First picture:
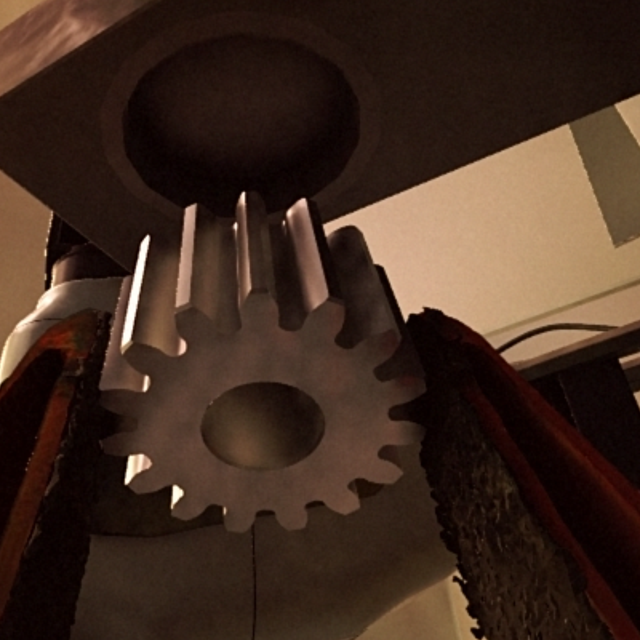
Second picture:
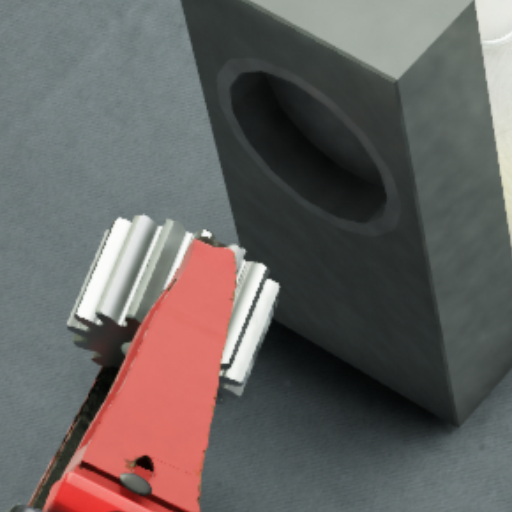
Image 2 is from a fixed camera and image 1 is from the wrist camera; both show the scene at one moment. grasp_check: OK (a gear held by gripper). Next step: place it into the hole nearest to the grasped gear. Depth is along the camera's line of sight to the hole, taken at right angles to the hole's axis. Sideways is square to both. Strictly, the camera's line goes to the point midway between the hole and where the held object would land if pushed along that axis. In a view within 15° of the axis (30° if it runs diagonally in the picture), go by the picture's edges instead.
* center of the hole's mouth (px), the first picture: (241, 138)
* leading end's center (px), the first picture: (254, 309)
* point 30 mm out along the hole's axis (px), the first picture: (248, 257)
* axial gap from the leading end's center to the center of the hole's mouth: 4.01 cm
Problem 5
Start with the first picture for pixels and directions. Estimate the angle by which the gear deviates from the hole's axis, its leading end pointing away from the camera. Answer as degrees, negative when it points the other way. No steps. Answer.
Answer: 20
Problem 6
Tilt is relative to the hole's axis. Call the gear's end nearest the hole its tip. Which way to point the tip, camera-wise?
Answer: Toward the camera.
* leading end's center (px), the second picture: (194, 262)
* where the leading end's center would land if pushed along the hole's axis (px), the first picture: (243, 140)
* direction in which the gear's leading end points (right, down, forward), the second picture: [0.34, -0.84, 0.42]
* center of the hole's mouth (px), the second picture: (307, 147)
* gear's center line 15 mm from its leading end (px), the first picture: (259, 373)
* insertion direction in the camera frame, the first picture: [-0.03, -0.78, 0.63]
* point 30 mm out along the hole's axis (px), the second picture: (225, 234)
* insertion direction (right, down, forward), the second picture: [0.63, -0.65, 0.43]
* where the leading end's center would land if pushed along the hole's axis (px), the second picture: (304, 146)
